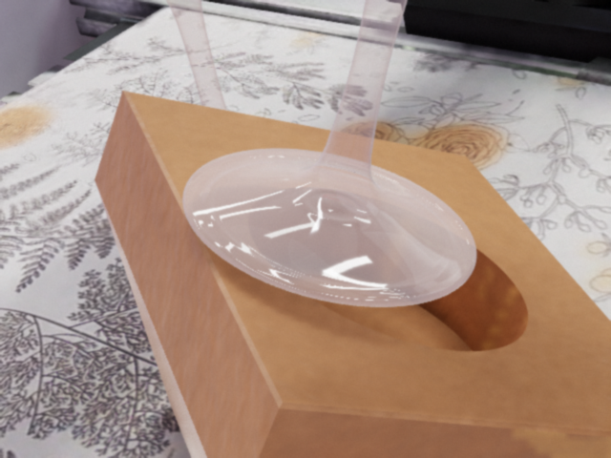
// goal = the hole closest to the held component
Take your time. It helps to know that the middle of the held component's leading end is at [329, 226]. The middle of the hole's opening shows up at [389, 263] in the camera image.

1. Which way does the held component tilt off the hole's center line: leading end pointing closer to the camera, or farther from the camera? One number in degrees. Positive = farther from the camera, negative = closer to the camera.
4
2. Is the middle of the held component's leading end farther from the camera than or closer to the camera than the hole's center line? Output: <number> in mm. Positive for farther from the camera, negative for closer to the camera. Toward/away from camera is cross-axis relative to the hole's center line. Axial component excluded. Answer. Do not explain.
-11.4
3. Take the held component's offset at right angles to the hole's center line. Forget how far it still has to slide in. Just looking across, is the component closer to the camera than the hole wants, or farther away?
closer
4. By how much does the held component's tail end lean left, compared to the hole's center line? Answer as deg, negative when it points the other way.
7
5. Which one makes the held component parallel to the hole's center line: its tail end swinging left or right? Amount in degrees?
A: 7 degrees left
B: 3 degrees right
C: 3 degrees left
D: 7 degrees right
D
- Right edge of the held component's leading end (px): [474, 269]
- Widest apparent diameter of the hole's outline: 300 px
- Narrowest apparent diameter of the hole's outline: 123 px
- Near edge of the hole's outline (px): [366, 327]
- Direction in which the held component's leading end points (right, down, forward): [-0.21, 0.86, 0.47]
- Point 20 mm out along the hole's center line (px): [420, 192]
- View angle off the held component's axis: 62 degrees
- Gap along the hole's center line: 8.0 mm
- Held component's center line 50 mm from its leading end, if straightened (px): [408, 31]
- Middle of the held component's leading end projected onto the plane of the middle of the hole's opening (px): [318, 254]
